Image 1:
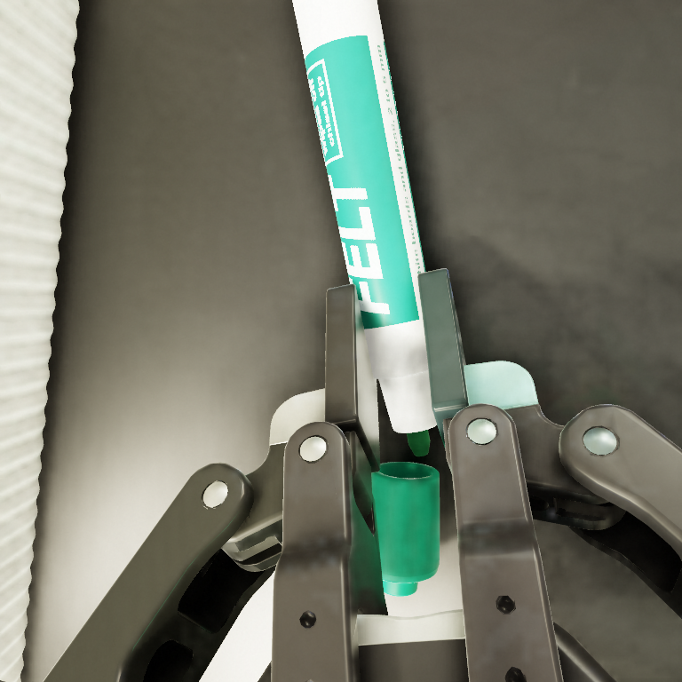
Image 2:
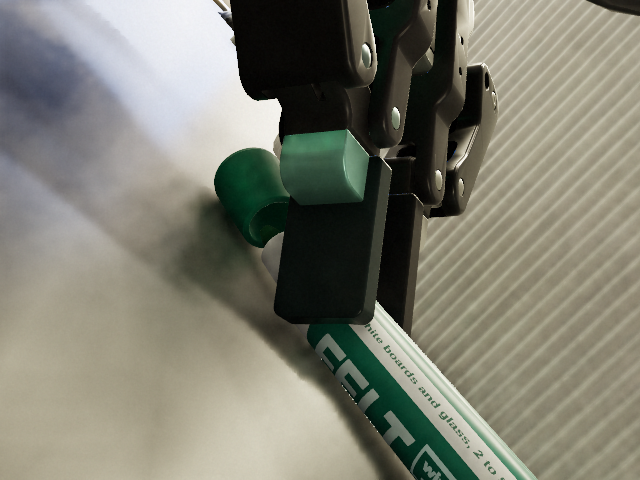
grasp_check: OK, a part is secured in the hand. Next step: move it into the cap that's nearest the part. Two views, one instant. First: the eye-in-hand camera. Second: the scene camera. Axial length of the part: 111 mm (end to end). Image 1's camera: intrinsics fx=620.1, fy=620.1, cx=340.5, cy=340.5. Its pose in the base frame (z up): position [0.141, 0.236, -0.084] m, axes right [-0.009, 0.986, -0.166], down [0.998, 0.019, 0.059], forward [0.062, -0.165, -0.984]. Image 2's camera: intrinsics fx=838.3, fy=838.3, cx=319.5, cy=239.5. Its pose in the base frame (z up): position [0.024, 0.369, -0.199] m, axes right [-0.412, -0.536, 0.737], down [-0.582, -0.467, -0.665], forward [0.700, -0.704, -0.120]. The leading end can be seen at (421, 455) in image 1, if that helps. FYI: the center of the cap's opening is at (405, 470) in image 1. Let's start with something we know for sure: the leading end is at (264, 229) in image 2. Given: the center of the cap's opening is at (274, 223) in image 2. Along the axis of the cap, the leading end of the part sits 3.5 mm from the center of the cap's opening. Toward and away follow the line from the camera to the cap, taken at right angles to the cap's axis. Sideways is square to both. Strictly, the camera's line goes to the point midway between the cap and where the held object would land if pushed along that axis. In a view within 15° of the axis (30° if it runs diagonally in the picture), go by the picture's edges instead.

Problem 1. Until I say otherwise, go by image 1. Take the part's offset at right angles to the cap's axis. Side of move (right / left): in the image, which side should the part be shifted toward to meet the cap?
Left

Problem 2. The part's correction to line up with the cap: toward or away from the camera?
Toward

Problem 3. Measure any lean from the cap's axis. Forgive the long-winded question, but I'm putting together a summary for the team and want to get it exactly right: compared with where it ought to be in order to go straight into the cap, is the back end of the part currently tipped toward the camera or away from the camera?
Toward

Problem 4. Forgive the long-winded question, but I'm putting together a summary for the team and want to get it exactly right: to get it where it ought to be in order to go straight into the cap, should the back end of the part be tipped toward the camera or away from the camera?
Away

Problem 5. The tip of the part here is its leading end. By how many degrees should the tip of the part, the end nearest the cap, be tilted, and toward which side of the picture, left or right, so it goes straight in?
14° to the left

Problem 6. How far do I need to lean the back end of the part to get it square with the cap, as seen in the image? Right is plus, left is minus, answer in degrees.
14°
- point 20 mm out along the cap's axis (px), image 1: (410, 386)
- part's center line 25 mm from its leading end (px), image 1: (402, 353)
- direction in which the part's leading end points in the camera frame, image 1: [0.20, 0.98, 0.09]
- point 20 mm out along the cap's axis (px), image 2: (304, 270)
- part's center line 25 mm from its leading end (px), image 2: (320, 296)
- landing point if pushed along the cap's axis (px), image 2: (260, 222)
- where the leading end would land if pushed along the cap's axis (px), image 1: (420, 469)

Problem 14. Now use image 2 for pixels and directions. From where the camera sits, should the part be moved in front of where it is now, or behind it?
behind

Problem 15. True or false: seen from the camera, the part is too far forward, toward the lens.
True

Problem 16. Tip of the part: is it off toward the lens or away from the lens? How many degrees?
Toward the lens, 12°

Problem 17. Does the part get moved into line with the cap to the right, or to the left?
right

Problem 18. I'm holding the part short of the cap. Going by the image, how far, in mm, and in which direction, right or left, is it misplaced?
2.9 mm, left
